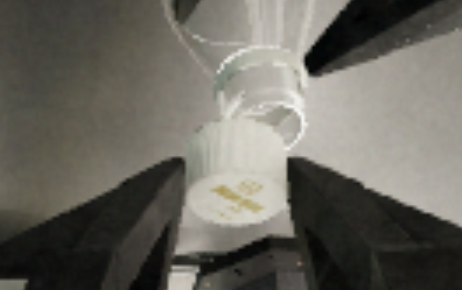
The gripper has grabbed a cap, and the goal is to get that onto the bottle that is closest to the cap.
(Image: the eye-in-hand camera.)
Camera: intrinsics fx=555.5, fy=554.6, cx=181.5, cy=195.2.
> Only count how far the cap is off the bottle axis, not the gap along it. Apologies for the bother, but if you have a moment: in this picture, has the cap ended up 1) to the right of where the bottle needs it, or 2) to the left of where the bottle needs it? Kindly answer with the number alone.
2
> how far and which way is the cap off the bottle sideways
11 mm left
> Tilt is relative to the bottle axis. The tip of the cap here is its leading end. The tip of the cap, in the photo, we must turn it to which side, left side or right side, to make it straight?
left
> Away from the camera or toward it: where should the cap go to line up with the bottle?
Away from it
